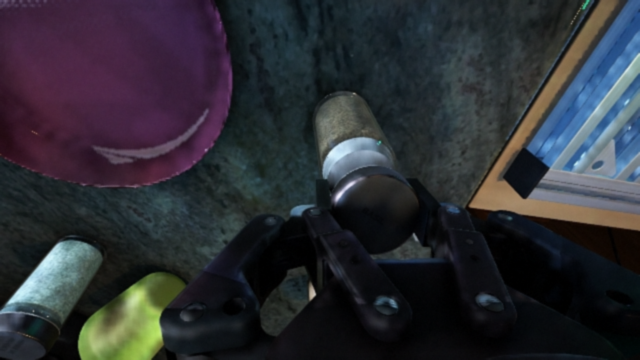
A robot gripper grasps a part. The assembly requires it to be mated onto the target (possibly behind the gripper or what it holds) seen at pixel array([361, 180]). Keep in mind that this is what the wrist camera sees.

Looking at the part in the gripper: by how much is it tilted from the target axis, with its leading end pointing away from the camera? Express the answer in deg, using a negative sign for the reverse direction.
14
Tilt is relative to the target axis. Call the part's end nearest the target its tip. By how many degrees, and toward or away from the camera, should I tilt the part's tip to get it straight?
14 degrees, toward the camera.
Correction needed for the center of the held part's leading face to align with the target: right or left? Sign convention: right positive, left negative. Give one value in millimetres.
-0.5
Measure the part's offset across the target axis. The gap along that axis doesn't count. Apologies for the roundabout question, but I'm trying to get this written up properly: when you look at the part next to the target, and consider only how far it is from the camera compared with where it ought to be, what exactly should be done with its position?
Move it closer to the camera
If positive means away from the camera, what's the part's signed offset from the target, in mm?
+8.7 mm
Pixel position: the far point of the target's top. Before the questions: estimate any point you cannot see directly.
(369,206)
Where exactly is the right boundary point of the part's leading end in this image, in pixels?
(411,191)
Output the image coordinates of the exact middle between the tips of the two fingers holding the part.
(365,193)
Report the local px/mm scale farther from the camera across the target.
1.5
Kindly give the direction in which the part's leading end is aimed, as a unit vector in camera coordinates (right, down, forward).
[-0.07, -0.35, 0.93]
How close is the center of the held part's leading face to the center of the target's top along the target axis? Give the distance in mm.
11.3 mm
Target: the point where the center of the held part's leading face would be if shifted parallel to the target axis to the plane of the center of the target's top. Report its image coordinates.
(366,191)
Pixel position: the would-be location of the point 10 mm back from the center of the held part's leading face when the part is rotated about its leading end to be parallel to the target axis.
(374,218)
